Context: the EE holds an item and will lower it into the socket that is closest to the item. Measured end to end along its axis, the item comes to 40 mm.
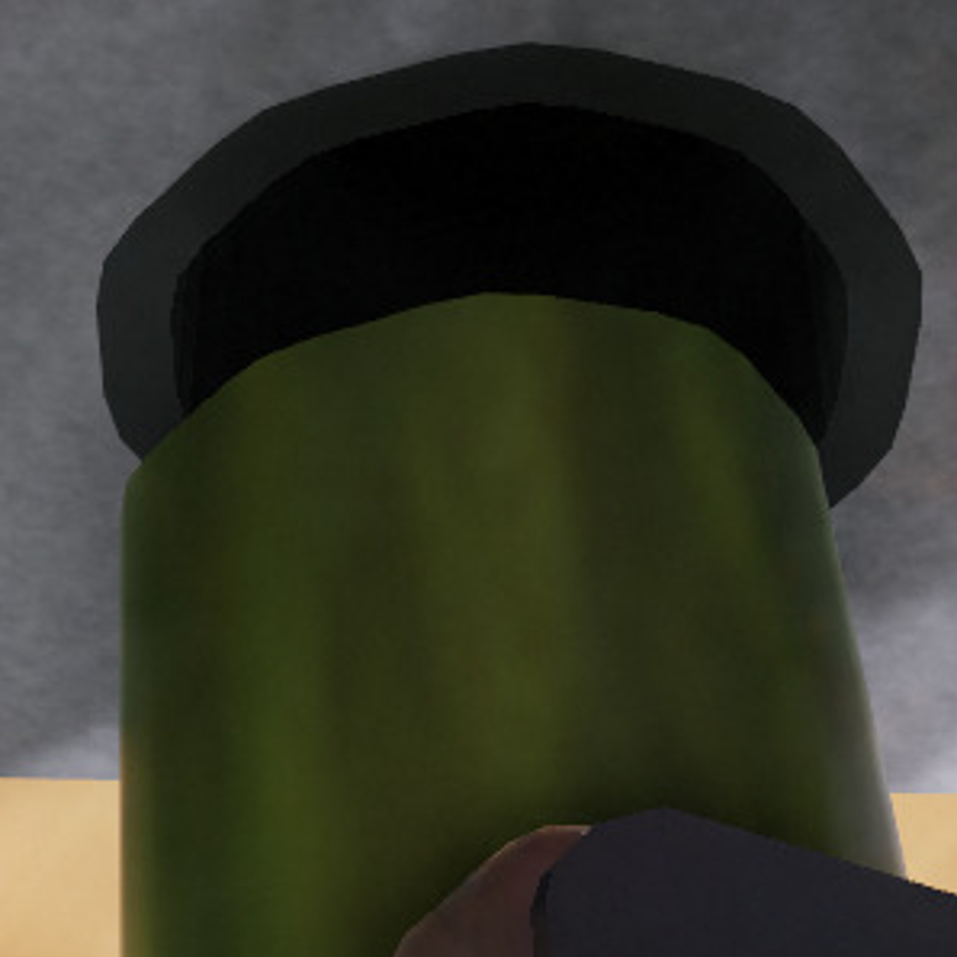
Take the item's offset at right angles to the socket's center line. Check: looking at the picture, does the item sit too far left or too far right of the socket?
Too far left
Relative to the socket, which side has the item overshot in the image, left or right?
Left
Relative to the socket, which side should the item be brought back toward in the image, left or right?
Right
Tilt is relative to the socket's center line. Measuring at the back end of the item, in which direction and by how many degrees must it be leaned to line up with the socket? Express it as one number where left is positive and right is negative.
+5°
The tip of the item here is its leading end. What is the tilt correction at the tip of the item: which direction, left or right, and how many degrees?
Right, 5°
